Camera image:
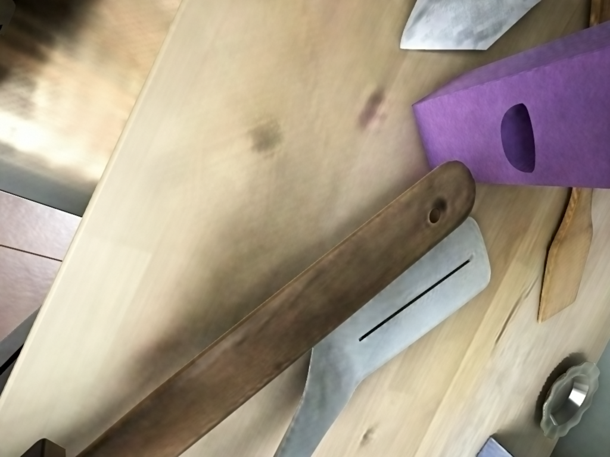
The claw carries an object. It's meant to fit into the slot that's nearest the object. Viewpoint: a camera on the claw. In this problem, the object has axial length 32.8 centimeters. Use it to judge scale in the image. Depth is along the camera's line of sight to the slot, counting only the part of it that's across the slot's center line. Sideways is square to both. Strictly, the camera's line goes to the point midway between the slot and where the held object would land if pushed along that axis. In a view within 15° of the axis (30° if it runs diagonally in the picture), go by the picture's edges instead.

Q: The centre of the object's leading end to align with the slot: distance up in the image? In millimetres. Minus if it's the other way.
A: 0.0
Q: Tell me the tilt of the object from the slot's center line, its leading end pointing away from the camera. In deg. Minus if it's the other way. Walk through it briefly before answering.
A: If it were straight, the object would be seen about 47° from end-on
It's seen about 46° from end-on
Its tail end leans 47 - 46 = 1° toward the camera, so its leading end points away from the camera
Final answer: +1
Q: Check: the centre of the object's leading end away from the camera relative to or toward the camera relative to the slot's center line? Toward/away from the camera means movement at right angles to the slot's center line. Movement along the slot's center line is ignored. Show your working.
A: Leading end at (463, 182), slot at (517, 140)
Gap along the axis ≈ 23.9 mm
Pushed straight in, it lands at (499, 154)
Its miss has a component of 21.9 px away from the camera
Scale that way ≈ 2.36 px/mm
Offset = 21.9 / 2.36 = 9.3 mm
Final answer: Away
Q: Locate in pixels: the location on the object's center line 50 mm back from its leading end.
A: (376, 251)
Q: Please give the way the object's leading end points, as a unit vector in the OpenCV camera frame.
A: [0.79, -0.56, 0.24]
